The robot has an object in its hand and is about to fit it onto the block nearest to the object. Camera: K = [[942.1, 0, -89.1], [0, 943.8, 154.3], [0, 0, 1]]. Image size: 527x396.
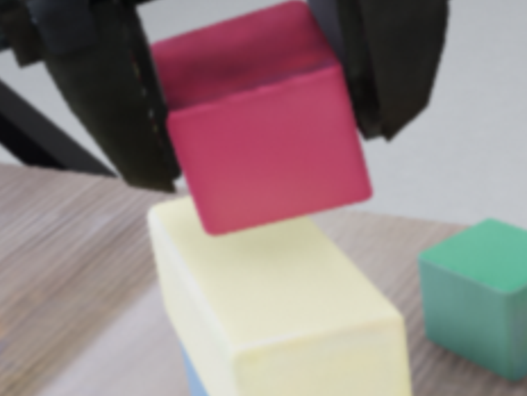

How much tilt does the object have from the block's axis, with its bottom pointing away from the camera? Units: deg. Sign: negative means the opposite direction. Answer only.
+10
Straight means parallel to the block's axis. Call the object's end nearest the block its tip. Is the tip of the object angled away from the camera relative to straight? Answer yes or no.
yes
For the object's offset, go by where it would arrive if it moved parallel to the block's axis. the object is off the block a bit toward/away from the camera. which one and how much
away, 8.3 mm
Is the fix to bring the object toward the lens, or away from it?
Toward the lens, 8.3 mm.
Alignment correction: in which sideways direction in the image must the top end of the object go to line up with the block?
Right
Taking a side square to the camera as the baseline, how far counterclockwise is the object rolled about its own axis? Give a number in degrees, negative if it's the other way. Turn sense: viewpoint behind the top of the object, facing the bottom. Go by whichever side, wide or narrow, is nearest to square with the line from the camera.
+1
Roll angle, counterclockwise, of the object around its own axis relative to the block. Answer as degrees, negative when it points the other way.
-12
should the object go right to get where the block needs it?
no
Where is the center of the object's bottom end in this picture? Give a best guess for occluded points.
(273,177)
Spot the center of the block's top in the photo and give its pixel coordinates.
(254,249)
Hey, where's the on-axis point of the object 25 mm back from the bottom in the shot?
(242,71)
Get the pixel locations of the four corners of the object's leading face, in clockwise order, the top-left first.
(188,157), (338,117), (376,202), (203,242)
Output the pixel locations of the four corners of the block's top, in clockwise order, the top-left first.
(146,204), (272,173), (402,310), (230,350)
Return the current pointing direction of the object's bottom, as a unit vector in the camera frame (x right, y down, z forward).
[0.40, 0.80, 0.45]
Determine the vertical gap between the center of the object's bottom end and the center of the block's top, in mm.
10.8 mm
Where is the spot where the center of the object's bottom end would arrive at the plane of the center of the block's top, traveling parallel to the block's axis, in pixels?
(280,225)
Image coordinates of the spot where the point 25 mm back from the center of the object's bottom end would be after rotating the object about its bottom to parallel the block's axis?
(256,58)
